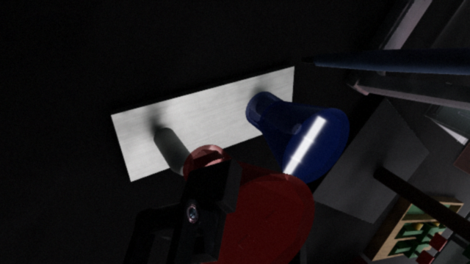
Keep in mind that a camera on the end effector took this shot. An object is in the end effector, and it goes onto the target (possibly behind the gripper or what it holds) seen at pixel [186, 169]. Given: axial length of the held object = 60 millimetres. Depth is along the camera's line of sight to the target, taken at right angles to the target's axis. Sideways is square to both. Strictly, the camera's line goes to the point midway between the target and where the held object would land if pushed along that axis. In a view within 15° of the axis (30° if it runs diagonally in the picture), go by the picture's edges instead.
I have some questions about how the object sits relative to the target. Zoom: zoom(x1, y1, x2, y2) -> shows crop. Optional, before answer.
zoom(170, 110, 270, 210)
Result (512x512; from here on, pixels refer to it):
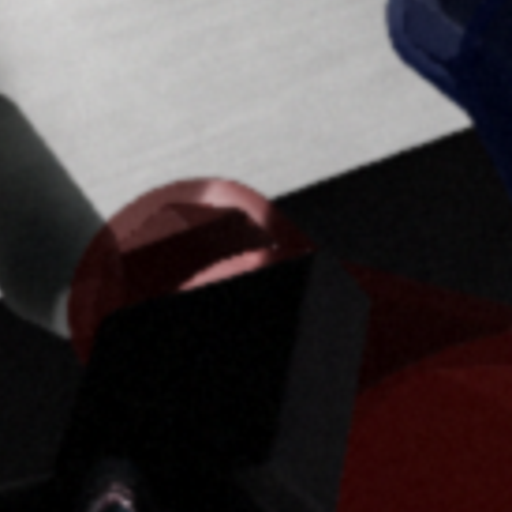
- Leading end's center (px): (185, 291)
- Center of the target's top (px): (88, 307)
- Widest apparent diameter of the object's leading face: 250 px
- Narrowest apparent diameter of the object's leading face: 204 px
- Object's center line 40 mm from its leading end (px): (352, 492)
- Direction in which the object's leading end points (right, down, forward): [-0.44, -0.34, 0.83]
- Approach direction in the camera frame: [-0.49, -0.45, 0.74]
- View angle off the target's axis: 42°
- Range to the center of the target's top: 16.8 cm
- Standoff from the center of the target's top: 3 mm
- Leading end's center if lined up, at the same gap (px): (97, 321)
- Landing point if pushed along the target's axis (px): (175, 278)
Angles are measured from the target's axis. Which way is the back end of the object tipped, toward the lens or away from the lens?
Toward the lens
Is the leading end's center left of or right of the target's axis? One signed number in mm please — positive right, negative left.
9
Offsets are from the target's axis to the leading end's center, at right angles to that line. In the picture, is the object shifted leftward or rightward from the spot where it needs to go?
It's shifted rightward.
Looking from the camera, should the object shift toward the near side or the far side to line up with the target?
Near side
